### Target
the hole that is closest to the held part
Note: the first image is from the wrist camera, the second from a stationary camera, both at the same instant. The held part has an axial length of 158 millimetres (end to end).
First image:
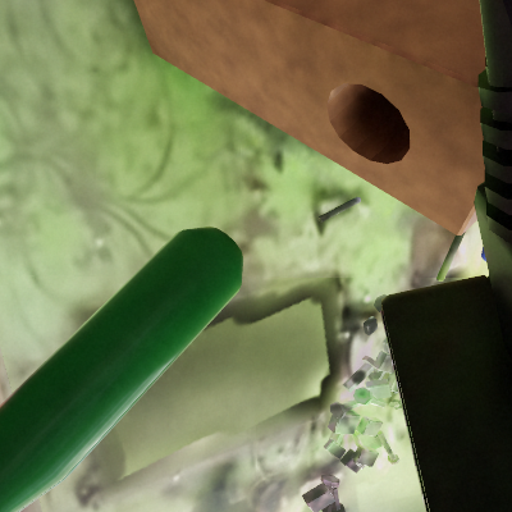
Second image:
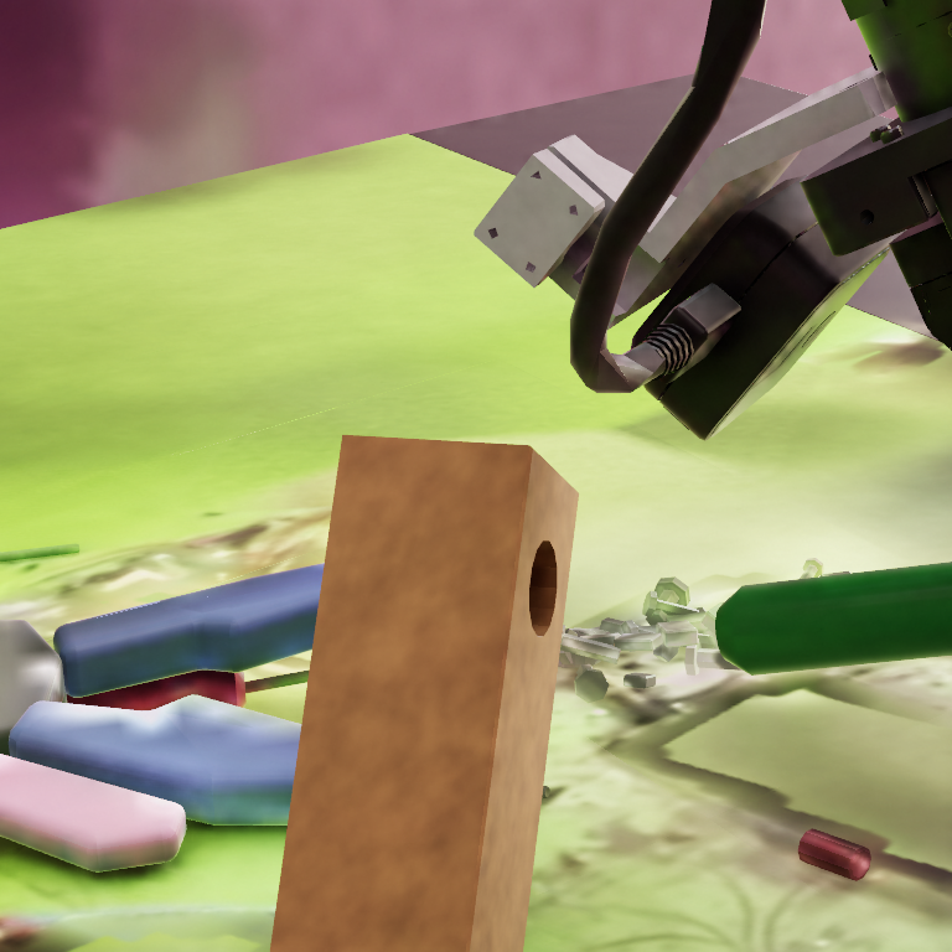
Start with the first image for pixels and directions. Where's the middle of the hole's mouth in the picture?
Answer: [365, 125]

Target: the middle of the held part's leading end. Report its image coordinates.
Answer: [223, 245]

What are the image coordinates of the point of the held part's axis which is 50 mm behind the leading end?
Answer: [37, 432]

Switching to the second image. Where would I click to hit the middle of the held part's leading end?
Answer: [724, 633]

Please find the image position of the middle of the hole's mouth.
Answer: [543, 588]

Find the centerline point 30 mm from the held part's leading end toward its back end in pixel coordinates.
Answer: [878, 615]

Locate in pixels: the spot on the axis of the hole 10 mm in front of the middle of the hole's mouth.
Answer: [595, 592]

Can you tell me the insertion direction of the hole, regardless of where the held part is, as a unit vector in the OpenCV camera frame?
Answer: [-0.95, -0.06, 0.30]

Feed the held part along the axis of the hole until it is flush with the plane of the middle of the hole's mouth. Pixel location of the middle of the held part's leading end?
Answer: [549, 620]

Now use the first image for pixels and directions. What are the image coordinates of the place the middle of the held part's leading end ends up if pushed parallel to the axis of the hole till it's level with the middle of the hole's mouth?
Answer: [343, 137]

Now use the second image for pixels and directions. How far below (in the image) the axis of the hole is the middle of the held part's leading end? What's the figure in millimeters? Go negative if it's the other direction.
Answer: +5.8

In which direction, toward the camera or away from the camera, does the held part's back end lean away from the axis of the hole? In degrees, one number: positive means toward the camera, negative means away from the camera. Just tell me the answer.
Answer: +9

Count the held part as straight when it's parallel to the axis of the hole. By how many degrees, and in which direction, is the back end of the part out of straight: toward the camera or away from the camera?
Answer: 9°, toward the camera

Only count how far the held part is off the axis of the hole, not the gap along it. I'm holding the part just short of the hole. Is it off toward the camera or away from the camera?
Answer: It's off away from the camera.

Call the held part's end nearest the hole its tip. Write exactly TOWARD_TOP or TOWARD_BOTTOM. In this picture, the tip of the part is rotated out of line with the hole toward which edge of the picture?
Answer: TOWARD_BOTTOM

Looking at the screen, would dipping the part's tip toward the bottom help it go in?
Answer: No
